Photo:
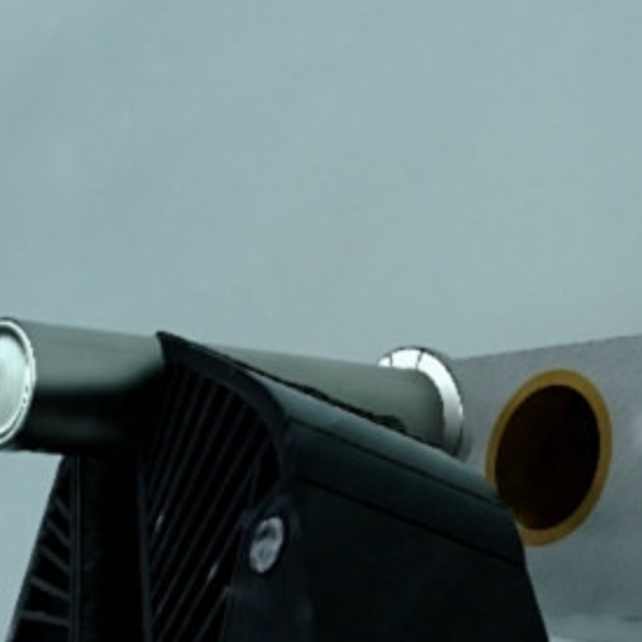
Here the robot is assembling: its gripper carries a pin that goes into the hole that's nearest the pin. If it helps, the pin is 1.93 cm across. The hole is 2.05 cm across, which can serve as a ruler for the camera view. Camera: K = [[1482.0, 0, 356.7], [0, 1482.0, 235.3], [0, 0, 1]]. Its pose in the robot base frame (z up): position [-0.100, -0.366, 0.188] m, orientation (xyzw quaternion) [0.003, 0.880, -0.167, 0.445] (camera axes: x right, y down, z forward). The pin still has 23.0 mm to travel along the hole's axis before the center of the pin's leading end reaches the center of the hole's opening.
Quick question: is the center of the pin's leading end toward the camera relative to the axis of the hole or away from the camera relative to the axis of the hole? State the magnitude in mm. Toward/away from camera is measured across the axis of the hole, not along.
0.4 mm toward
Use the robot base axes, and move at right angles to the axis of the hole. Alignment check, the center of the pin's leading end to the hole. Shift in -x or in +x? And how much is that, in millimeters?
0.3 mm +x
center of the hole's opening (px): (545, 456)
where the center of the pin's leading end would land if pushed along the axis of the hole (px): (547, 458)
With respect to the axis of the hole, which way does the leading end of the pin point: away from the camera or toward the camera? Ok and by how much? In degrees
10.7° away
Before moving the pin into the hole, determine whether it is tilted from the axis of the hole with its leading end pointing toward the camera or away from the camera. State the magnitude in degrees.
10.7° away
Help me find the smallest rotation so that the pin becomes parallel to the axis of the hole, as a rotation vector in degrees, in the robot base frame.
[10, 9, 0]
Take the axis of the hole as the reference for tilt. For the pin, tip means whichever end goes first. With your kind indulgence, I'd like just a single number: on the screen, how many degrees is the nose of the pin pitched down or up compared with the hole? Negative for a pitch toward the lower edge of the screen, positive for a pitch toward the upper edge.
+7.4°
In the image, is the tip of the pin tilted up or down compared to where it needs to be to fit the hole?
up
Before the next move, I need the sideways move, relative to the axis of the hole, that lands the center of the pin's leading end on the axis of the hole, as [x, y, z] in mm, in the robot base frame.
[0.3, -0.3, 0.0]
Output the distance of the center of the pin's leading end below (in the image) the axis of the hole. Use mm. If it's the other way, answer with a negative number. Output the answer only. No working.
0.2
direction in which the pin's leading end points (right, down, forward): [0.70, 0.15, 0.70]
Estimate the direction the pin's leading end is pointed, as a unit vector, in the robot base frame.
[0.15, -0.17, -0.97]
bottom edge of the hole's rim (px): (526, 528)
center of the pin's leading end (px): (420, 421)
